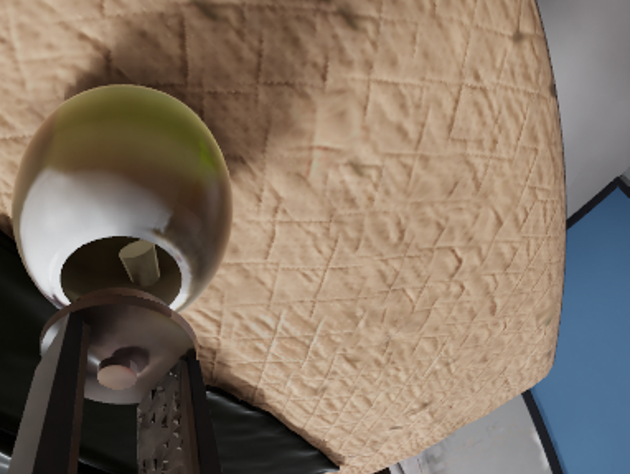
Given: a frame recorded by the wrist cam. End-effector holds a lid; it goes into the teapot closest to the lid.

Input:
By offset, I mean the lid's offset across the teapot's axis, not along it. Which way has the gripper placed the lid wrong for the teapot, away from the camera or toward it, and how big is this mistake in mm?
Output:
Away from the camera, 3 mm.
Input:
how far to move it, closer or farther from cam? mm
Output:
closer, 3 mm
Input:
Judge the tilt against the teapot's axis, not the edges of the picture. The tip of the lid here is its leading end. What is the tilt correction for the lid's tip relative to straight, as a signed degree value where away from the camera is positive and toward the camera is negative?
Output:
-5°
